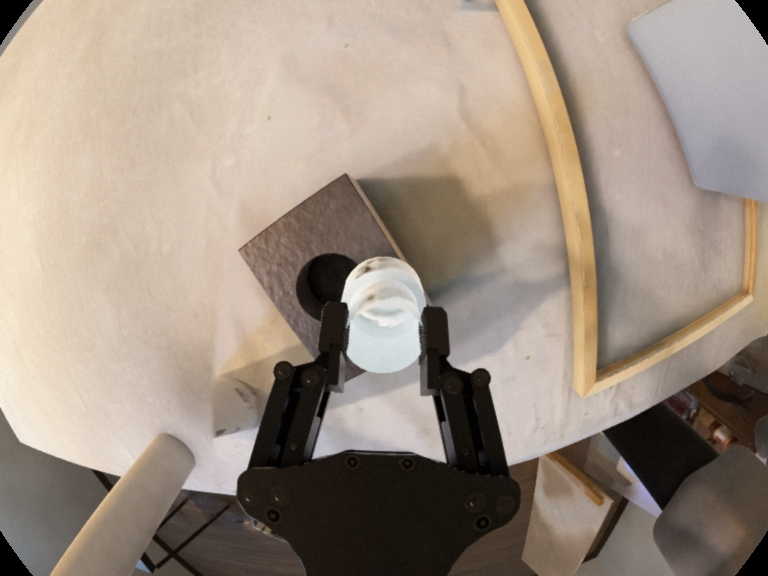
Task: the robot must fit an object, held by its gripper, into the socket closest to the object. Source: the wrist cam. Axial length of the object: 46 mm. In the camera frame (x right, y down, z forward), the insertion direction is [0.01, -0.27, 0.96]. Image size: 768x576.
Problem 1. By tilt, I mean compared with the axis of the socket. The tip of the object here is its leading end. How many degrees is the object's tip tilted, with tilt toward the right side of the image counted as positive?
-3°
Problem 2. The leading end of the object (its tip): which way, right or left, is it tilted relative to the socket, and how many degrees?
Left, 3°
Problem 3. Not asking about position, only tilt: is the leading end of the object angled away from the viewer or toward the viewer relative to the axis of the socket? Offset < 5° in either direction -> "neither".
Toward
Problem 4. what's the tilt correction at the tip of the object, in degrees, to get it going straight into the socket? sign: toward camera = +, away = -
-8°
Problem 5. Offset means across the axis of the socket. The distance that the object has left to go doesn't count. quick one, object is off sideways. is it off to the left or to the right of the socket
to the right
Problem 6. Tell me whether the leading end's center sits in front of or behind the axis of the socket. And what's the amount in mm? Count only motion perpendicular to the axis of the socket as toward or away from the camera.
11.4 mm in front
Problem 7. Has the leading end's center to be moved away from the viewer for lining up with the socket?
Yes
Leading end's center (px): (382, 291)
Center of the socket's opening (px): (331, 289)
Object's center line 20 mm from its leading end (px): (382, 310)
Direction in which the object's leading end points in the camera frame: [0.00, -0.41, 0.91]
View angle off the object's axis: 25°
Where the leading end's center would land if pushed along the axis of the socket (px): (383, 285)
